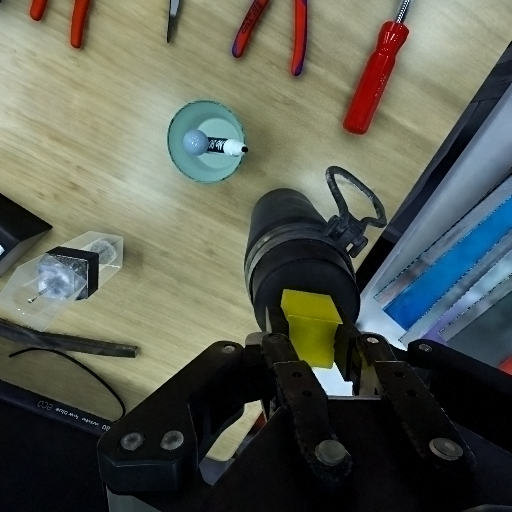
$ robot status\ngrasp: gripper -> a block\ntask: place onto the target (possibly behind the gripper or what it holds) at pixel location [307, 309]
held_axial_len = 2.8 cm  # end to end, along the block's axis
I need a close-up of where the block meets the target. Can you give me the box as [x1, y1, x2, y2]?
[200, 200, 420, 420]
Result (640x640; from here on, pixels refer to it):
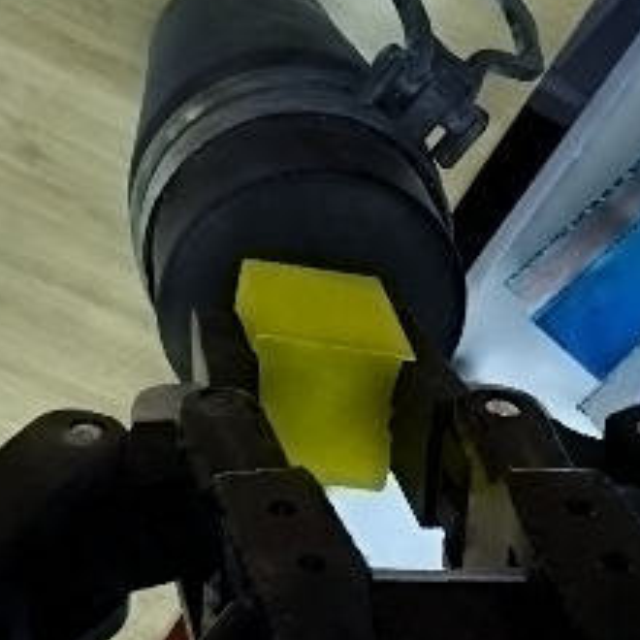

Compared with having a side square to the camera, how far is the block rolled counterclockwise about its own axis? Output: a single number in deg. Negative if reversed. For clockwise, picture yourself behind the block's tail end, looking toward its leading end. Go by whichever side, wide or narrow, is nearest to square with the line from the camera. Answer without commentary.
-22

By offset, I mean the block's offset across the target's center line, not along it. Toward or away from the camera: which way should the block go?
Away from the camera

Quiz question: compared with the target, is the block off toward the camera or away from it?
Toward it

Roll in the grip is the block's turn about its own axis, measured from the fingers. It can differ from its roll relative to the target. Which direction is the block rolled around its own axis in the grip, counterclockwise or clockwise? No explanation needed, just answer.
Clockwise
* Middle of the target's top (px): [313, 317]
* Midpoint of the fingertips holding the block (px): [299, 353]
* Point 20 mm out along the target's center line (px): [328, 371]
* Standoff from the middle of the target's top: 9.9 mm
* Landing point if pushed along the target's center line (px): [292, 303]
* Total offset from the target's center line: 5.4 mm
